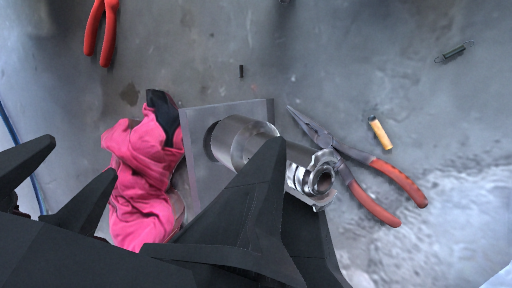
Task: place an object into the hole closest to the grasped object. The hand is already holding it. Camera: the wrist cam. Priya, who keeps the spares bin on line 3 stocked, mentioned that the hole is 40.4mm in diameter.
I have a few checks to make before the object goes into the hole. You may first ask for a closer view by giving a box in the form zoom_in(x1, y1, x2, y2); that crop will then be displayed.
zoom_in(120, 8, 400, 288)
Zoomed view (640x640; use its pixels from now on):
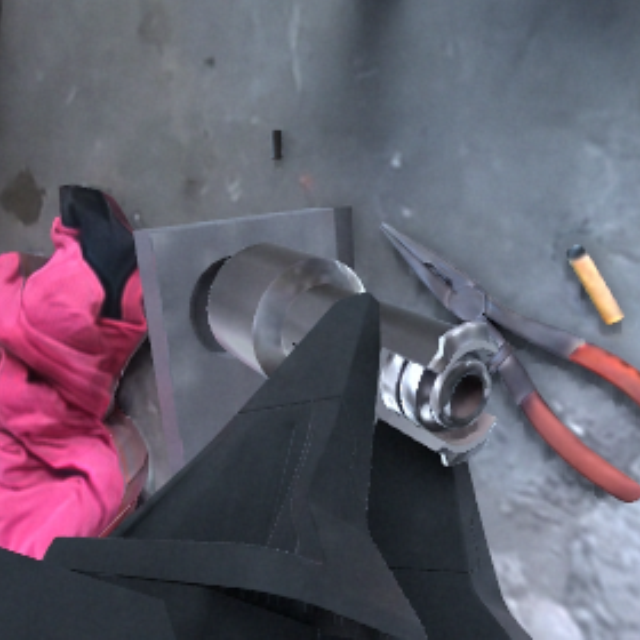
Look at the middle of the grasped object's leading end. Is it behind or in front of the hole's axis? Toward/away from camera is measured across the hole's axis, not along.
In front
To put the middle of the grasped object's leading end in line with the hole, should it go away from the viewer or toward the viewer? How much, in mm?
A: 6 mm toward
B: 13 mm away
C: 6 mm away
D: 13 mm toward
B
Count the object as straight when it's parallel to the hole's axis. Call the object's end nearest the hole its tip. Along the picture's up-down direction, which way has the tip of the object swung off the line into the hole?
Upward
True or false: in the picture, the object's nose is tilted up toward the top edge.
True
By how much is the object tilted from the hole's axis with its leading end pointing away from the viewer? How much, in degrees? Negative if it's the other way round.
1
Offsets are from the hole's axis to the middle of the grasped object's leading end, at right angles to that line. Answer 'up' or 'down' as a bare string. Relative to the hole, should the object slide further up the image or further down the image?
down
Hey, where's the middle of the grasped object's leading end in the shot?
(262, 302)
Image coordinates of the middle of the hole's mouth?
(238, 307)
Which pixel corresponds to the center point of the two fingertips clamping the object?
(384, 328)
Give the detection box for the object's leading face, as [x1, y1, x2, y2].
[206, 242, 313, 359]
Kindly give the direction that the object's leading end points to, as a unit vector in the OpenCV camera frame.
[-0.54, -0.23, 0.81]
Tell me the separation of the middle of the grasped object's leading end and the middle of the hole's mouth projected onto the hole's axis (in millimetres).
37
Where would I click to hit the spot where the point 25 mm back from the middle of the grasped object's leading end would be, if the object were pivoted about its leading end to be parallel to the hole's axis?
(306, 312)
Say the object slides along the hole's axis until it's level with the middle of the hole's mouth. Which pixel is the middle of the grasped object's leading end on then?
(212, 290)
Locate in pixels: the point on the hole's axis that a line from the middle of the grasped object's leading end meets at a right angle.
(290, 321)
